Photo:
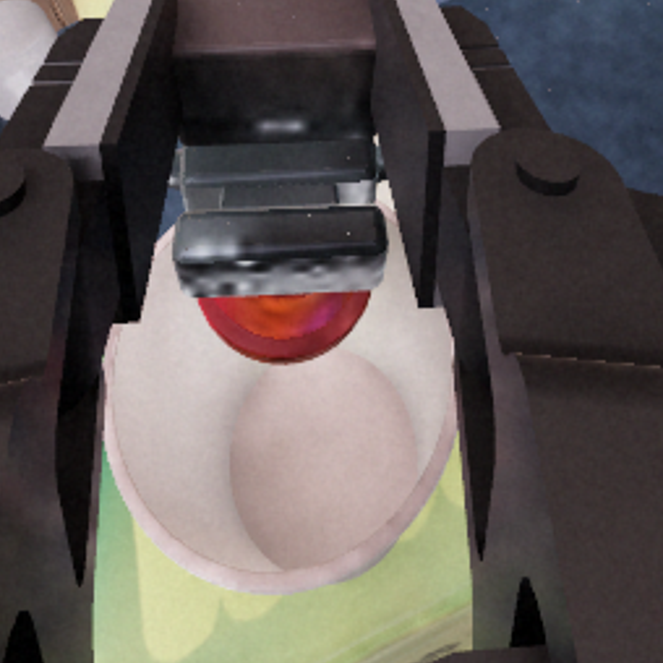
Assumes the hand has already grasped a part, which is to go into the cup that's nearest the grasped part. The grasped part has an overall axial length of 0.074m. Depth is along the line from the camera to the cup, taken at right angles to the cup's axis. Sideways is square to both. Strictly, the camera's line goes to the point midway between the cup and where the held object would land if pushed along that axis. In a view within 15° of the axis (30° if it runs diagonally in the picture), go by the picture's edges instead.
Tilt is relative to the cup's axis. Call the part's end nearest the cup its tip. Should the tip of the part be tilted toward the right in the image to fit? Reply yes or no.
yes

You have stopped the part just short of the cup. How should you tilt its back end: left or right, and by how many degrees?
Left, 7°

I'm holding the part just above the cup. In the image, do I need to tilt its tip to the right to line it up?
Yes

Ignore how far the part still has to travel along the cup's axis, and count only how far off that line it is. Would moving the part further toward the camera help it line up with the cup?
Yes

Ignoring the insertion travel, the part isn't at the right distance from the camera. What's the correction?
Bring it closer to the camera.

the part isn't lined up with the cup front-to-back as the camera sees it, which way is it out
back, away from the camera

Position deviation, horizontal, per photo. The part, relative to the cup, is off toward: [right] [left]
Right

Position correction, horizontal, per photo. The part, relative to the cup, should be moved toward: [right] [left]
Left

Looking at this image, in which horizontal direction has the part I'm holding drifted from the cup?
To the right.

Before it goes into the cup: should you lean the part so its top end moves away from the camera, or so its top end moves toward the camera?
away

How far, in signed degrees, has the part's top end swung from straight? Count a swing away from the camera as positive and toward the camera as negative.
-4°

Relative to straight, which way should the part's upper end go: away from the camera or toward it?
Its upper end should go away from the camera.
